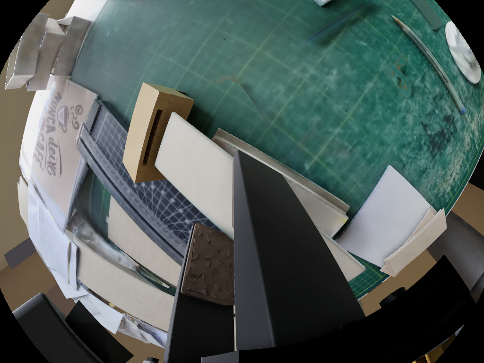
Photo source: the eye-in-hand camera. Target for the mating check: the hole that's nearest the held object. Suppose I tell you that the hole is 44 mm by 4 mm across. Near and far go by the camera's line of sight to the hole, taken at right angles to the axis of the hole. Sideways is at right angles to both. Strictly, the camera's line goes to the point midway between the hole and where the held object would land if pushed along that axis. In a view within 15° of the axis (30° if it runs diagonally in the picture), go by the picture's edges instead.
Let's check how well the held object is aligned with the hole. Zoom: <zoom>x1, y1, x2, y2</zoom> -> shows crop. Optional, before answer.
<zoom>100, 50, 280, 230</zoom>
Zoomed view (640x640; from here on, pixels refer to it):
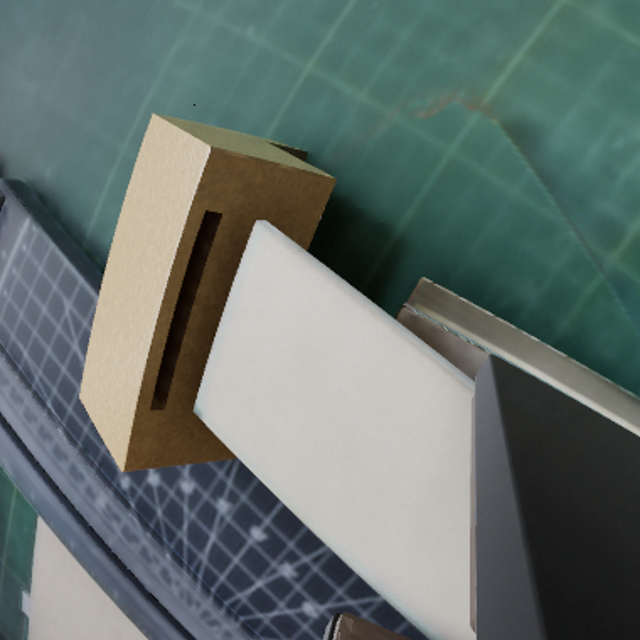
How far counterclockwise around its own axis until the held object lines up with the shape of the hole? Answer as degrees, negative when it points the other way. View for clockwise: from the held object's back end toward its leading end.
-5
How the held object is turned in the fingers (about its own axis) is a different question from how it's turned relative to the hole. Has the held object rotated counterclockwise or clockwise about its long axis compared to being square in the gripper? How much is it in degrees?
counterclockwise, 7°
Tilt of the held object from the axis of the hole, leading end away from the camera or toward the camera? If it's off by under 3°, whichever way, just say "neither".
toward
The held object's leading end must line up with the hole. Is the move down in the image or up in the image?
down
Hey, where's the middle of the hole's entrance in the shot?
(181, 316)
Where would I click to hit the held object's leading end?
(222, 320)
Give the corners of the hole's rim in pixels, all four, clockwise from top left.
(205, 210), (223, 213), (165, 409), (148, 410)
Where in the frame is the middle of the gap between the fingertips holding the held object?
(472, 548)
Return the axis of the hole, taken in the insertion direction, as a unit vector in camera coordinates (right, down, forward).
[-0.71, -0.58, 0.40]
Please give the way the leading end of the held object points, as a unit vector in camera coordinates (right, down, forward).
[-0.76, -0.62, 0.20]
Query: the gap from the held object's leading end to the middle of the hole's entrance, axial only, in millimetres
11.2 mm
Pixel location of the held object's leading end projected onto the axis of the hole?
(204, 341)
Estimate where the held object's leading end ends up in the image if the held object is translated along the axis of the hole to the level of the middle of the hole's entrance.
(198, 296)
